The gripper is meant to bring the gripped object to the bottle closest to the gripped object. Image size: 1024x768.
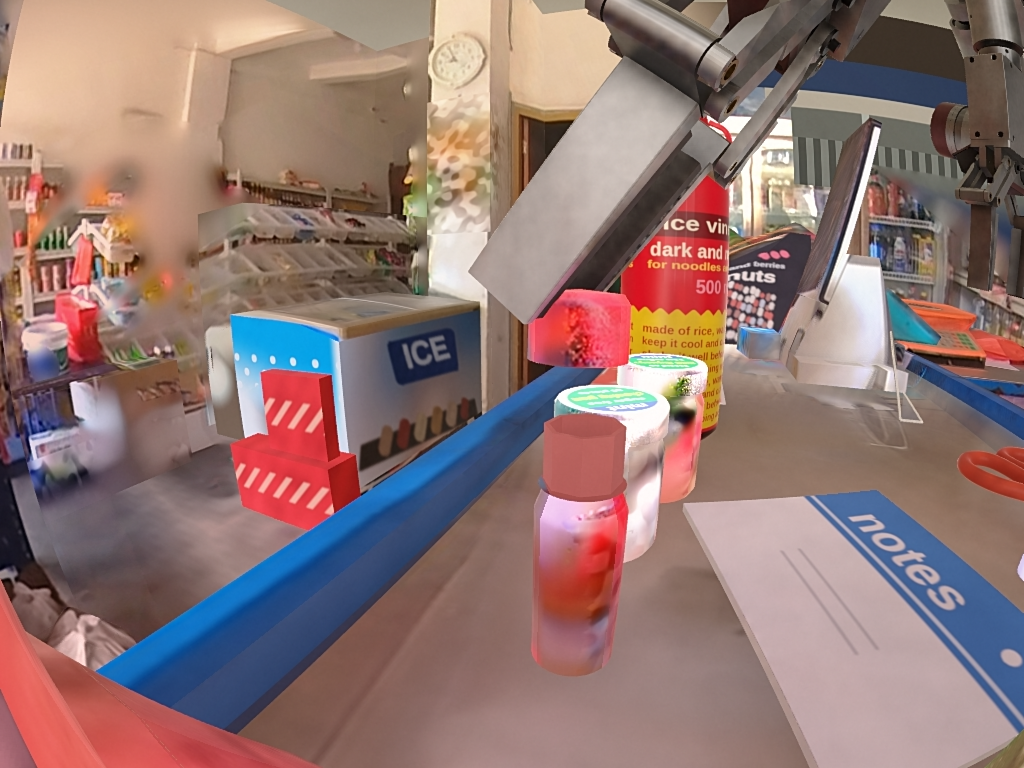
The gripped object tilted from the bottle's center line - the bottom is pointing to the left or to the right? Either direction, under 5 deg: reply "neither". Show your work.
Bottom at [577, 360]
20 mm back along its center line: [580, 290]
If it were straight, that would be at [579, 290]
The difference has a component of 1.4 px to the right
At about 3.56 px/mm, that's 1.4 / 3.56 = 0.4 mm
Its upper end leans asin(0.4 / 20) = 1° that way, so its bottom points to the left
Answer: neither

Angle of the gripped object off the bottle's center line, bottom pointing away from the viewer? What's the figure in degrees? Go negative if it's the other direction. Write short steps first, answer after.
If it were straight, the gripped object would be seen about 79° from end-on
It's seen about 82° from end-on
Its upper end leans 82 - 79 = 3° away from the viewer, so its bottom points toward the viewer
Answer: -3

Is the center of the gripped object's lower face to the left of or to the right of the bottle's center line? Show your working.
Bottom at [577, 360], bottle at [585, 425]
Gap along the axis ≈ 17.8 mm
Pushed straight on, it lands at [576, 420]
Its miss has a component of 9.1 px to the left
Scale that way ≈ 3.44 px/mm
Offset = 9.1 / 3.44 = 2.6 mm
Answer: Left

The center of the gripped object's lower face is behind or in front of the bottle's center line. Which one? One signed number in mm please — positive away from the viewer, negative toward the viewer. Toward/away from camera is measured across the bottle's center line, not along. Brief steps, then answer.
Bottom at [577, 360], bottle at [585, 425]
Gap along the axis ≈ 17.8 mm
Pushed straight on, it lands at [576, 420]
Its miss has a component of 4.3 px away from the viewer
Scale that way ≈ 1.07 px/mm
Offset = 4.3 / 1.07 = 4.0 mm
Answer: 4.0
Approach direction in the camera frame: [0.01, 0.97, 0.24]
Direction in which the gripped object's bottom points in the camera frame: [-0.02, 0.98, 0.18]
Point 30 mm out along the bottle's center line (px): [588, 320]
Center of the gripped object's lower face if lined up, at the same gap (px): [587, 364]
